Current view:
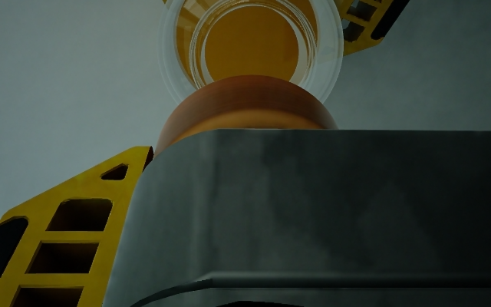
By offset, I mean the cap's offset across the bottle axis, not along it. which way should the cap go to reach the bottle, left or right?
right

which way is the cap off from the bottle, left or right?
left

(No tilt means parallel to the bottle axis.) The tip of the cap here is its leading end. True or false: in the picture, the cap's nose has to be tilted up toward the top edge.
False

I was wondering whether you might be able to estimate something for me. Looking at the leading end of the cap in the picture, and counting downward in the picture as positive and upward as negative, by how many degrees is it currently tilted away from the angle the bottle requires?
-9°

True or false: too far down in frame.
True
